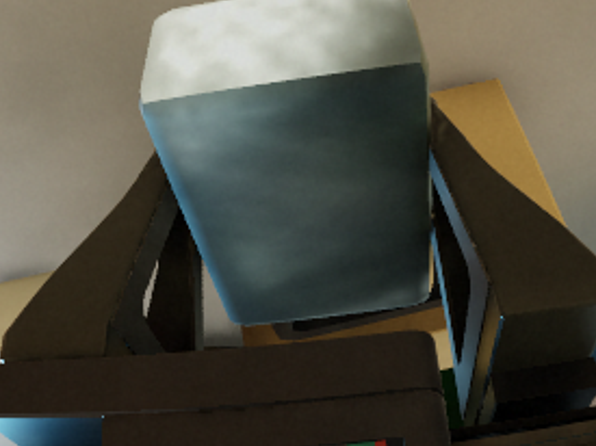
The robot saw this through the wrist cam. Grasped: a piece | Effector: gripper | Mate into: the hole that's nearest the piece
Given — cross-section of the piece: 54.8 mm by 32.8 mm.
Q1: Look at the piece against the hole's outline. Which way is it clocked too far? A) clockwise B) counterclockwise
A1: A
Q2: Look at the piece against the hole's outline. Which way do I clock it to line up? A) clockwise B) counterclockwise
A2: B
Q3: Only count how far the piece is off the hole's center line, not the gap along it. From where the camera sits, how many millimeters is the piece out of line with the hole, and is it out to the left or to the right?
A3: 12.1 mm, to the left
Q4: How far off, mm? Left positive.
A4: 12.1 mm
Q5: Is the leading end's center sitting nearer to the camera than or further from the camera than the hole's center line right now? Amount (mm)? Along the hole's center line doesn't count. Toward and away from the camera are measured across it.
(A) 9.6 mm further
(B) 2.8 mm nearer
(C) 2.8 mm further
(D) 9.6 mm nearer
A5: D
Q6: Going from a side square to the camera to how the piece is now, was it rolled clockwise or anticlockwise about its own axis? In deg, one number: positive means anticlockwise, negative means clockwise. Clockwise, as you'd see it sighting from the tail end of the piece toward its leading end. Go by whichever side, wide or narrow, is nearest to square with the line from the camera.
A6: -5.6
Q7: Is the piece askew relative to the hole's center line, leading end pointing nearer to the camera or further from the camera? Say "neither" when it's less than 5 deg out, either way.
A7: Nearer
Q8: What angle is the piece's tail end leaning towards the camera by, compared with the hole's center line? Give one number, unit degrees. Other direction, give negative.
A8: -8.1
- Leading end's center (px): (327, 272)
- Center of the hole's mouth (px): (367, 262)
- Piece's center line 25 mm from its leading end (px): (315, 215)
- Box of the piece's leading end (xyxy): [233, 217, 429, 330]
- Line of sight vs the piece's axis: 35.4 deg
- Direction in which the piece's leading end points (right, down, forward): [0.14, 0.66, 0.74]
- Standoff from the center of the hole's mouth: 17.3 mm
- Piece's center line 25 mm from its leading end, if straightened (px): (316, 227)
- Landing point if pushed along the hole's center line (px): (333, 298)
